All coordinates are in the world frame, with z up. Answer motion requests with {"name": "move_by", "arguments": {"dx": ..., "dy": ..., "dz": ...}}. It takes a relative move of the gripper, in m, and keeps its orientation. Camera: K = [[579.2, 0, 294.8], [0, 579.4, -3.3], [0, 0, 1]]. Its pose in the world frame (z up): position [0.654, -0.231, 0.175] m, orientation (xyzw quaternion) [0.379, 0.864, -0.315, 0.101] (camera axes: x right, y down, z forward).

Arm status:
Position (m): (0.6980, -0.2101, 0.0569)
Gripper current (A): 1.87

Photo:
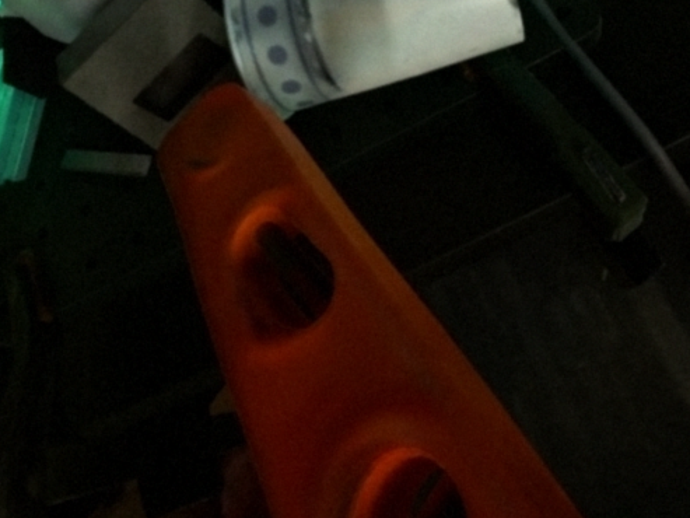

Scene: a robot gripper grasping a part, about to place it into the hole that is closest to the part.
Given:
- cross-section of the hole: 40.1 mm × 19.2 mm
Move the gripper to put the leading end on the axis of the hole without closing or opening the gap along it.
{"name": "move_by", "arguments": {"dx": 0.0005, "dy": 0.0001, "dz": -0.0004}}
